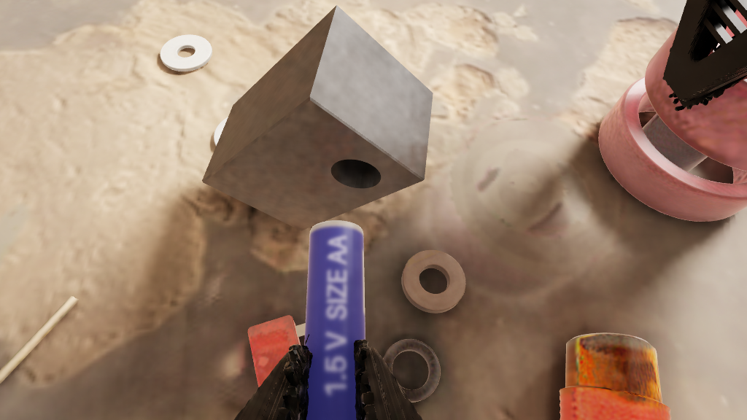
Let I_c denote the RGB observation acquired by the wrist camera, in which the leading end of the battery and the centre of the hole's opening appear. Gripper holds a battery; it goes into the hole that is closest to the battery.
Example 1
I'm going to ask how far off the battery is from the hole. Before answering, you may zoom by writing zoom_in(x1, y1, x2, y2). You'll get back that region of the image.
zoom_in(150, 80, 490, 420)
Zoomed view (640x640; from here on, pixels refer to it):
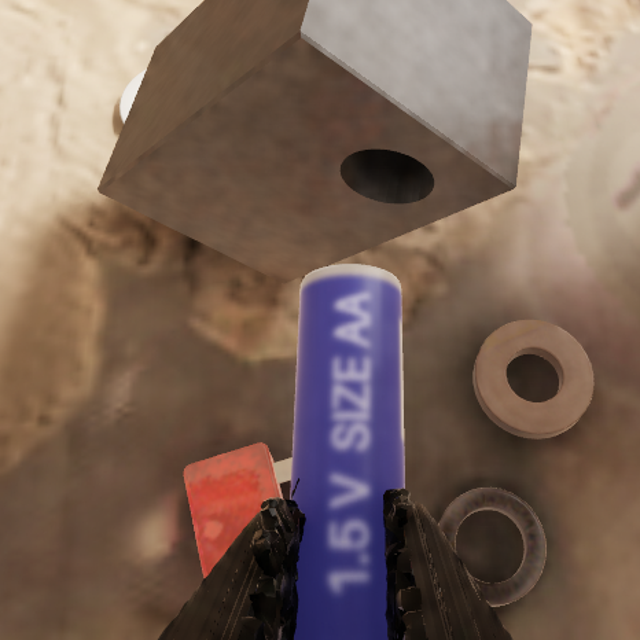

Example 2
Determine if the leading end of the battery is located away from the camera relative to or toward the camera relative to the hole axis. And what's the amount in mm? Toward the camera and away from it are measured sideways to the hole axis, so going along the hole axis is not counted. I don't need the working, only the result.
1.7 mm toward

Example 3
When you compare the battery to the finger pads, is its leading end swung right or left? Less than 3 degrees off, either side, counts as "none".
none

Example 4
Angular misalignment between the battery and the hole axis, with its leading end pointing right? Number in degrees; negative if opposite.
-10

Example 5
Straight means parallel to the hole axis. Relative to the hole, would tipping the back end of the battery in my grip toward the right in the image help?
No

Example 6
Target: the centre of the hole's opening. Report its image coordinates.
(387, 177)

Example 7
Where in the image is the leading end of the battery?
(351, 275)

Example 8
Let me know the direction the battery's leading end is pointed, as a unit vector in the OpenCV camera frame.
[-0.03, -0.88, 0.47]

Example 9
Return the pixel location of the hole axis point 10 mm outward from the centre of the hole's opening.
(376, 230)

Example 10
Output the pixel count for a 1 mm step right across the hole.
6.1

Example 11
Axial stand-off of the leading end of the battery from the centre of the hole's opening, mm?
19.5 mm

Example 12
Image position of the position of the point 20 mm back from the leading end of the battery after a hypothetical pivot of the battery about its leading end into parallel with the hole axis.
(324, 403)

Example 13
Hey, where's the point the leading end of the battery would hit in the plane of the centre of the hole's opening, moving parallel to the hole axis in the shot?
(373, 169)
